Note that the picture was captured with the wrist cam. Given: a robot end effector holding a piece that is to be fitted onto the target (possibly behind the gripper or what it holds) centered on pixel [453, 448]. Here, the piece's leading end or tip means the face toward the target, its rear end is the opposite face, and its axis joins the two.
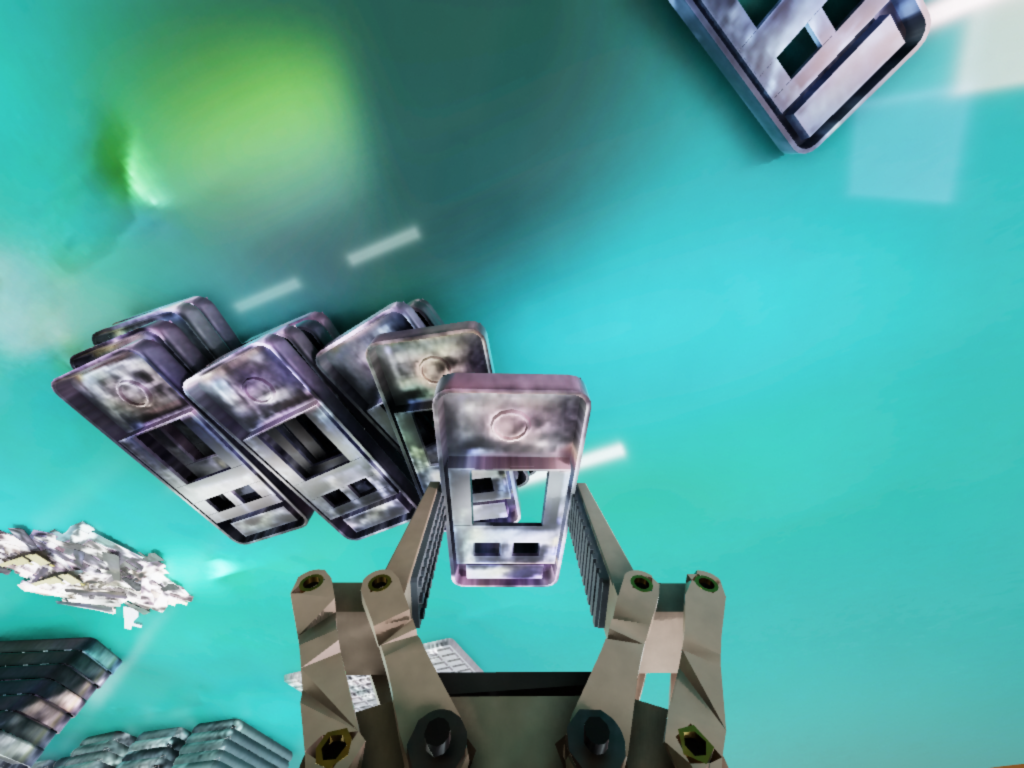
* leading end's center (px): [507, 488]
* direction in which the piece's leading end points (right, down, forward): [-0.02, -0.57, 0.82]
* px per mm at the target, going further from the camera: 1.5
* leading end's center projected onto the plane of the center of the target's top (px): [507, 448]

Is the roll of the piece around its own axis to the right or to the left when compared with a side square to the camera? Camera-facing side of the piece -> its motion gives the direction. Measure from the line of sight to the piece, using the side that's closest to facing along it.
right

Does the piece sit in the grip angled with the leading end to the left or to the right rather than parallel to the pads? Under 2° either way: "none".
none

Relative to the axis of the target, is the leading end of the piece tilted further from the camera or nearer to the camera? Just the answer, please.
nearer

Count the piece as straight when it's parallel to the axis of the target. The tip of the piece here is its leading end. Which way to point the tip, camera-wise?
Away from the camera.

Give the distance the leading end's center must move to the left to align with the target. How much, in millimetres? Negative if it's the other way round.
28.4

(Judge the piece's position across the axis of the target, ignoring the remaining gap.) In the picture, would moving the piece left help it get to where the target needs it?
Yes

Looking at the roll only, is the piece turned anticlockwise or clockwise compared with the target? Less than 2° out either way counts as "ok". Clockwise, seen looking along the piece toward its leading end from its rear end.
clockwise

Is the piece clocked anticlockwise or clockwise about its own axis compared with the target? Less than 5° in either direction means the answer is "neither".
clockwise
